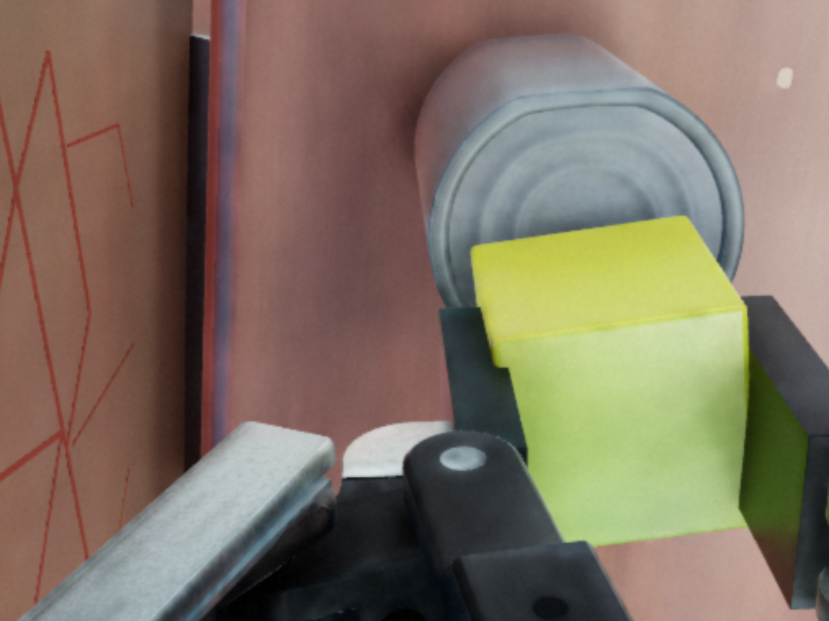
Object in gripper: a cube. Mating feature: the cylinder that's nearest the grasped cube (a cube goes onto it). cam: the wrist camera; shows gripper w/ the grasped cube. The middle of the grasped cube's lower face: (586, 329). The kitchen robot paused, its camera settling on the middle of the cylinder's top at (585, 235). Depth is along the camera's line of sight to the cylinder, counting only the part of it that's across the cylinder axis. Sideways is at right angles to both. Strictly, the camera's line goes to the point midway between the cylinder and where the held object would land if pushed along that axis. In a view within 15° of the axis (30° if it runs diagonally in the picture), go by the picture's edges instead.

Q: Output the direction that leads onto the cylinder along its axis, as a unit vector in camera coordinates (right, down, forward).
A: [0.02, -0.31, 0.95]
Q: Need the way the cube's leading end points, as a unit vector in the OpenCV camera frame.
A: [0.00, -0.43, 0.90]
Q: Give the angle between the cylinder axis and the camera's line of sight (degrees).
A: 18
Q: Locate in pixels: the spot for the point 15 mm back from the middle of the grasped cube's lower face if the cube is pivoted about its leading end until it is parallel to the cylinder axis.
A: (605, 369)
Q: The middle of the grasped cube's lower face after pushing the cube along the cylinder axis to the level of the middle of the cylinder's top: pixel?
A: (581, 318)
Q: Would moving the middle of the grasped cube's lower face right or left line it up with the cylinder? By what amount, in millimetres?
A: 5.9 mm right
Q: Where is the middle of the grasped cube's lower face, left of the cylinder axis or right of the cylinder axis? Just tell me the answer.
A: left
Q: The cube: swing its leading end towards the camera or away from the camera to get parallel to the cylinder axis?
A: away
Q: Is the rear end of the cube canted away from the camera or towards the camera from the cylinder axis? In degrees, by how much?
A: 7 deg away
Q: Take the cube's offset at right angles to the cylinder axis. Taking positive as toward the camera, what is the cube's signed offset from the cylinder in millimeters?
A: -10.6 mm
